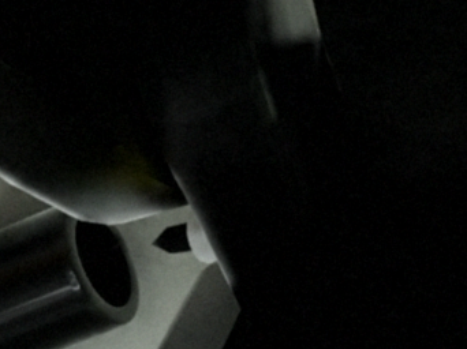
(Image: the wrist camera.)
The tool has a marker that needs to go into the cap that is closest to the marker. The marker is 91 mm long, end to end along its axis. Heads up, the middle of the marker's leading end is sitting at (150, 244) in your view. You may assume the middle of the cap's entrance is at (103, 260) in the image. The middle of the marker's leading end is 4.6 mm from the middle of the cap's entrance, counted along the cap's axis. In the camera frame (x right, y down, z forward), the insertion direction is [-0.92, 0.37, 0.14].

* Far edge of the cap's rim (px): (123, 252)
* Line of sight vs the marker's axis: 62 degrees
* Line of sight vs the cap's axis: 65 degrees
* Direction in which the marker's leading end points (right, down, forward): [-0.95, 0.19, 0.24]
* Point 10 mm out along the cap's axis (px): (224, 211)
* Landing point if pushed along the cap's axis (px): (94, 267)
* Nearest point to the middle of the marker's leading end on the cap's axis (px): (159, 237)
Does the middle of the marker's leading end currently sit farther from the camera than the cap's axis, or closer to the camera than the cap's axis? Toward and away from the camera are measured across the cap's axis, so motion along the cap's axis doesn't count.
Closer
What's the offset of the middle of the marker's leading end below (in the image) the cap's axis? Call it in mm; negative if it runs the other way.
0
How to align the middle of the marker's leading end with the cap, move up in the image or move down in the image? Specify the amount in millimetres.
0 mm
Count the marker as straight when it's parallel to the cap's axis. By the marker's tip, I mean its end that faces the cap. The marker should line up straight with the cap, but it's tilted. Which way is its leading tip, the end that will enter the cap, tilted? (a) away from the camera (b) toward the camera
a
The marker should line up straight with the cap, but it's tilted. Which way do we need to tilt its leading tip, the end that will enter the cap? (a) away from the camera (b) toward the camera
b
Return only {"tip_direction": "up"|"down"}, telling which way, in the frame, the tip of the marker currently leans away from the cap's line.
{"tip_direction": "up"}
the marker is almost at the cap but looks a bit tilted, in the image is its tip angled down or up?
its tip is angled up.
